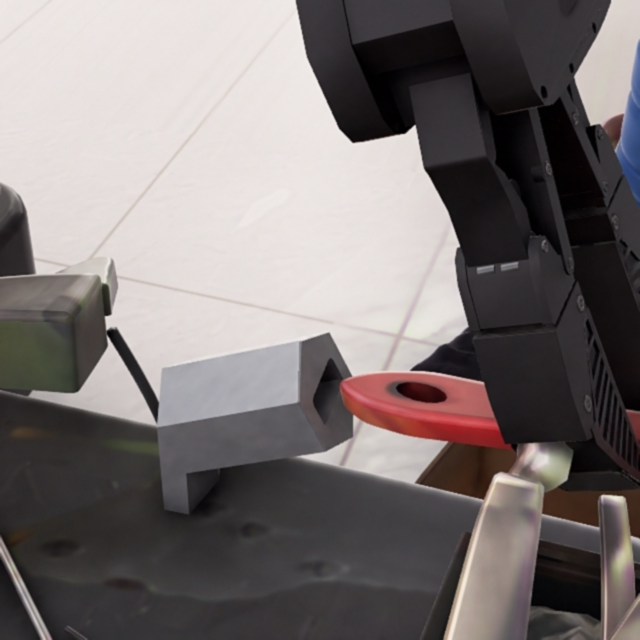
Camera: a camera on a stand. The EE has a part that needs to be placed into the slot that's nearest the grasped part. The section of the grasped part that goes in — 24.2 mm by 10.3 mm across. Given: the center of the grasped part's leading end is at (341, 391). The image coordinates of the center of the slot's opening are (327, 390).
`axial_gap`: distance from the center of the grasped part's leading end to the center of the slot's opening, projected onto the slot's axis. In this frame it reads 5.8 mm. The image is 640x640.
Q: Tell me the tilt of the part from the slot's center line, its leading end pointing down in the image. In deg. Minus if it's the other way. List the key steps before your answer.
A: Leading end at (341, 391)
30 mm back along its center line: (422, 403)
If it were straight, that would be at (420, 377)
The difference has a component of 26.6 px down in the image
At about 2.98 px/mm, that's 26.6 / 2.98 = 8.9 mm
Its back end leans asin(8.9 / 30) = 17° that way, so its leading end points up in the image
Answer: -17
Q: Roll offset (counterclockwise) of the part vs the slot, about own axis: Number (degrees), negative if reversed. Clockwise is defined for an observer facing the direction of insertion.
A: -2
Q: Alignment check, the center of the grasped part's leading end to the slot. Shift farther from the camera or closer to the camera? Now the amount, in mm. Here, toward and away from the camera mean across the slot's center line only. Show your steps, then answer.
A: Leading end at (341, 391), slot at (327, 390)
Gap along the axis ≈ 5.8 mm
Pushed straight in, it lands at (327, 393)
Its miss has a component of 1.5 px closer to the camera
Scale that way ≈ 1.3 px/mm
Offset = 1.5 / 1.3 = 1.2 mm
Answer: 1.2 mm farther
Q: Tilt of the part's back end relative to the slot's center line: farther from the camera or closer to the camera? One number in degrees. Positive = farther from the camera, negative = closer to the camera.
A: 3
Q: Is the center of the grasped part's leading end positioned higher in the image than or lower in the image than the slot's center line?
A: lower
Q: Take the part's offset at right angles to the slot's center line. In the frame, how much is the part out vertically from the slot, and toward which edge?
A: 1.2 mm, toward the bottom edge
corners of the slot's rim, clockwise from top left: (330, 354), (343, 379), (325, 426), (311, 401)
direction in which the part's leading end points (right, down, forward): [-0.91, -0.12, 0.41]
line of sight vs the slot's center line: 63°
